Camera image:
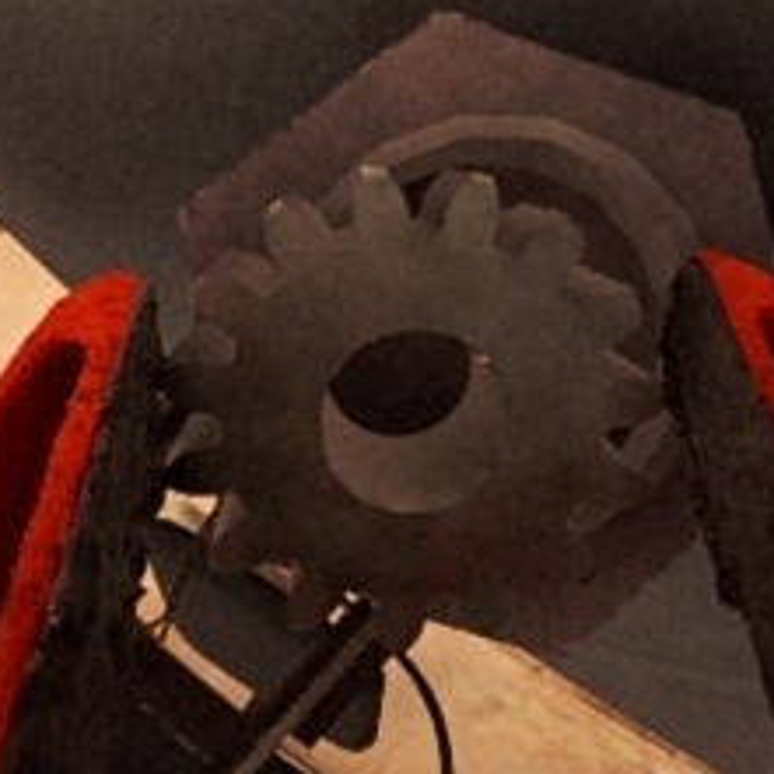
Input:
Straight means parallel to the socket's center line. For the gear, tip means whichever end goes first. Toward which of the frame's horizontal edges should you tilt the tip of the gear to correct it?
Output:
Toward the bottom edge
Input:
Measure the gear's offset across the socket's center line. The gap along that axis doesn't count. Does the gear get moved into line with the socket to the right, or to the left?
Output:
right
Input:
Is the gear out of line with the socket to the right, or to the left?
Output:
left
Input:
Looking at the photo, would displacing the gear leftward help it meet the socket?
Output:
No
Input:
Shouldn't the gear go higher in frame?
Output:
Yes
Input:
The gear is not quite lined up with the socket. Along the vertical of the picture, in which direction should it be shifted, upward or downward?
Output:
Upward
